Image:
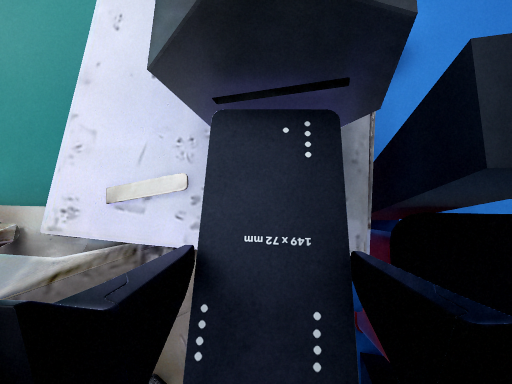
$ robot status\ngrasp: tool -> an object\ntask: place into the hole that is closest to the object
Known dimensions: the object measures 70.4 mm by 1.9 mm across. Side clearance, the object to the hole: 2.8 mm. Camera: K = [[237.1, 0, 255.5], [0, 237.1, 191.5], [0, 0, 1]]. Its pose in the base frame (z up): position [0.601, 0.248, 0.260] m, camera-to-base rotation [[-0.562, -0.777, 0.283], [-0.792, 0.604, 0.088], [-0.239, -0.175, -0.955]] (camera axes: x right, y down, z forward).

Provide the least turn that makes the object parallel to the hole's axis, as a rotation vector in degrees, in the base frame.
[-4, -5, -1]
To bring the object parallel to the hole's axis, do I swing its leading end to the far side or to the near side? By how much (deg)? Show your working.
If it were straight, the object would be seen about 61° from end-on
It's seen about 54° from end-on
Its tail end leans 61 - 54 = 7° to the near side, so its leading end points to the far side
Answer: 7 deg to the near side
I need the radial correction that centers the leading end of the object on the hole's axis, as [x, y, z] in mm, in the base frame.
[-0.6, -0.7, 2.7]
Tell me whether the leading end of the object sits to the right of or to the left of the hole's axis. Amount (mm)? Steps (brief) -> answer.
Leading end at (274, 109), hole at (276, 92)
Gap along the axis ≈ 8.9 mm
Pushed straight in, it lands at (275, 95)
Its miss has a component of 0.8 px left
Scale that way ≈ 1.8 px/mm
Offset = 0.8 / 1.8 = 0.4 mm
Answer: 0.4 mm left
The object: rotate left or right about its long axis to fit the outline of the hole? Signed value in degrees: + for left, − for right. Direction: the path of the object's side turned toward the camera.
14
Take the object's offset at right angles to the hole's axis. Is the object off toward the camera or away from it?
away
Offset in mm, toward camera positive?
-2.8 mm
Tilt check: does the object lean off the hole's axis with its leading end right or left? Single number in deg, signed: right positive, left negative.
0
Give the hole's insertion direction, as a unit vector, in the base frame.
[0.79, -0.61, 0.00]
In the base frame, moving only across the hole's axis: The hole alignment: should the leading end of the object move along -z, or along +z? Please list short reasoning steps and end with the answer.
Move right ≈ 0.4 mm, along [-0.60, -0.78, -0.17]
Move to the far side ≈ -2.8 mm, along [0.11, 0.14, -0.98]
z: 0.4 × -0.17 + -2.8 × -0.98 = 2.7 mm
Answer: +z
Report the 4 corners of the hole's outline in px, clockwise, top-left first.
(211, 97), (350, 77), (349, 86), (216, 104)
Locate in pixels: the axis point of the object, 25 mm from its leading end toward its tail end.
(274, 150)
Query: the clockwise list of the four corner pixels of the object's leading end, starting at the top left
(217, 108), (334, 108), (333, 111), (217, 110)
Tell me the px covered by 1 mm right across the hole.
1.8
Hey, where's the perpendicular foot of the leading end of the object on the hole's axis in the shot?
(275, 107)
